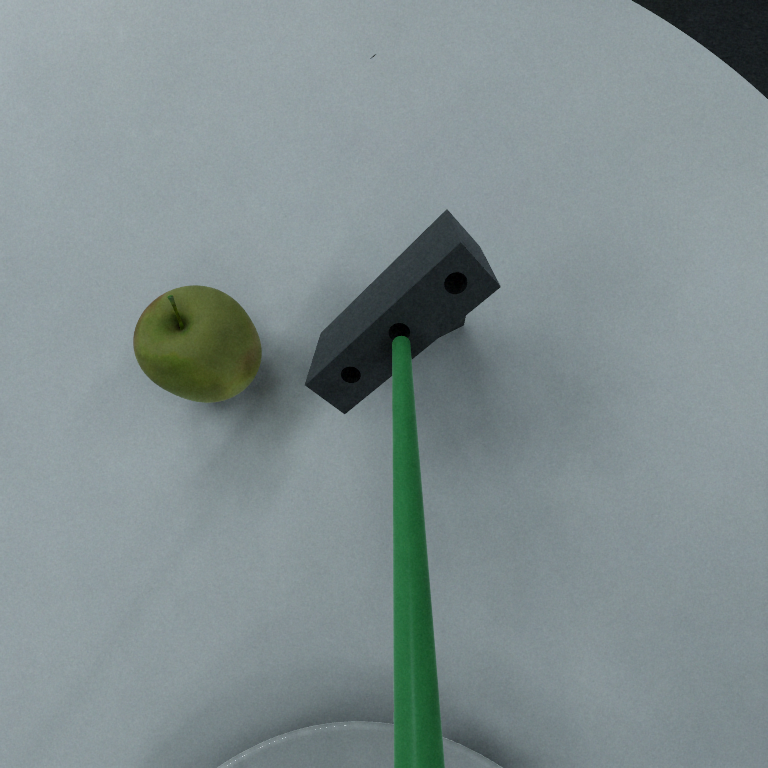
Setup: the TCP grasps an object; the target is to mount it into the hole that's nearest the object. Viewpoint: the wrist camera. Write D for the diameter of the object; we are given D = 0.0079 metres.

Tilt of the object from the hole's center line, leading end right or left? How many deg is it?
Left, 1°
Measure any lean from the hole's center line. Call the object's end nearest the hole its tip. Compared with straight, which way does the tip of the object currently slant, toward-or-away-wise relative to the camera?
Away from the camera
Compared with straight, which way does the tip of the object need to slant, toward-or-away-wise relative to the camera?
Toward the camera
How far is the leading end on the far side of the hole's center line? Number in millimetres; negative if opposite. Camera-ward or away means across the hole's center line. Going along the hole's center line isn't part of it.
2.7
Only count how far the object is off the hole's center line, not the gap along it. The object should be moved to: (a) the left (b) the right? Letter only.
a
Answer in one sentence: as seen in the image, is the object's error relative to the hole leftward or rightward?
Its error is rightward.
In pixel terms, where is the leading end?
[401, 344]
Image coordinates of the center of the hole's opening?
[399, 332]
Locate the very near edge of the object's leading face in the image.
[401, 335]
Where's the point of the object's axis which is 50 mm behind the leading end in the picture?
[404, 415]
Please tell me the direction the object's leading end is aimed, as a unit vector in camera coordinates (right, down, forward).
[0.01, -0.55, 0.83]
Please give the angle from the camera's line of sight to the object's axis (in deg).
28°
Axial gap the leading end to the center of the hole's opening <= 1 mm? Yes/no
No
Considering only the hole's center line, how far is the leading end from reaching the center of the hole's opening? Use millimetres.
5.2 mm
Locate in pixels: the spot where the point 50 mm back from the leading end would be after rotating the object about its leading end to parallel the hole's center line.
[402, 419]
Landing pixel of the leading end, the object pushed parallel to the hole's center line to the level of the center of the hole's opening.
[401, 338]
